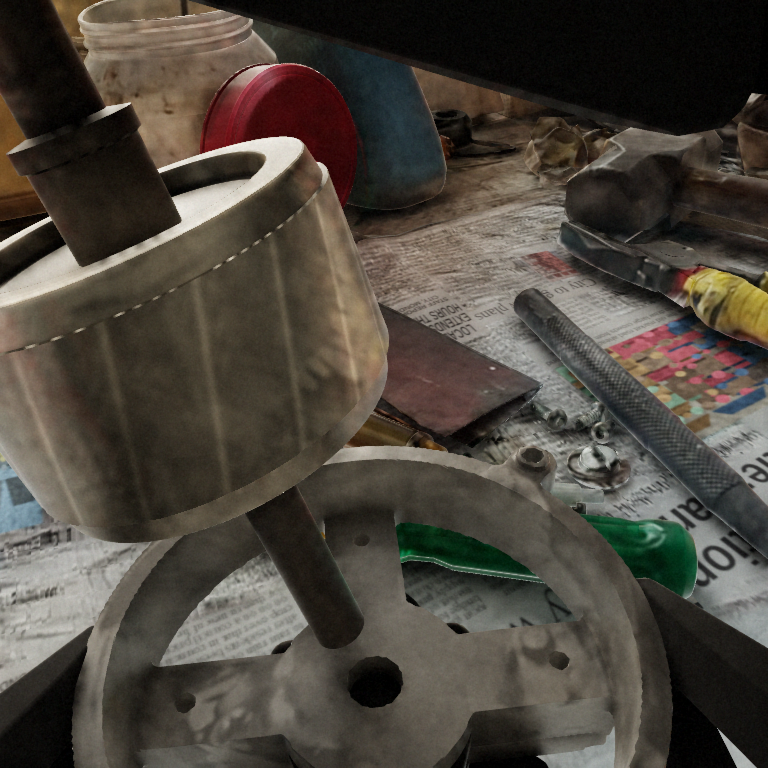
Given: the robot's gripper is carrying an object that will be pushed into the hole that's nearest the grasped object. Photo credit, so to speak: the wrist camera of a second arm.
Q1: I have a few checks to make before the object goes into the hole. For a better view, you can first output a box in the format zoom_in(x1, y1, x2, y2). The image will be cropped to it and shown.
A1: zoom_in(180, 468, 480, 768)
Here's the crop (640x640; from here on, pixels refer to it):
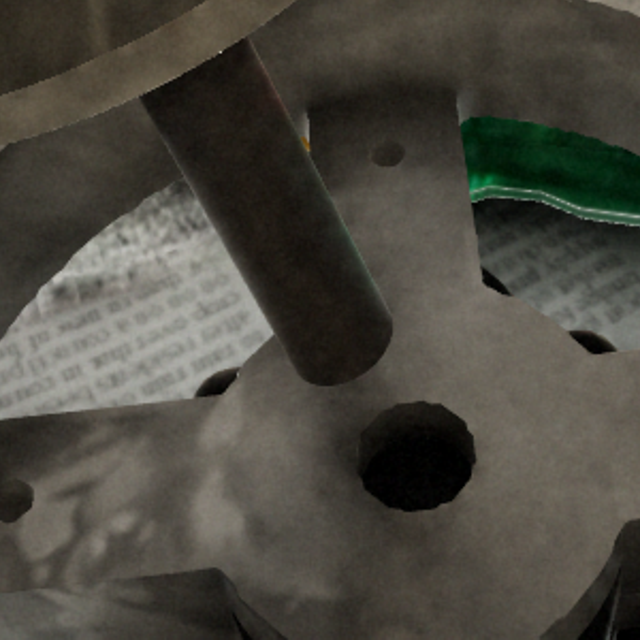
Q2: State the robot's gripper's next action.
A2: Swing the object's upper end 16° right and 7° towards the camera, pivoting on its bottom. Shift the object 4.4 mm right and 6.8 mm towards the camera. Then push it straight in.
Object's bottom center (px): [342, 339]
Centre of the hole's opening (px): [415, 454]
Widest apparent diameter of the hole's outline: 117 px
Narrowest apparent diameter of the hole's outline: 105 px
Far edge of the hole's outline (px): [409, 403]
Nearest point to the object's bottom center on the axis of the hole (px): [412, 416]
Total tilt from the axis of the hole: 17°
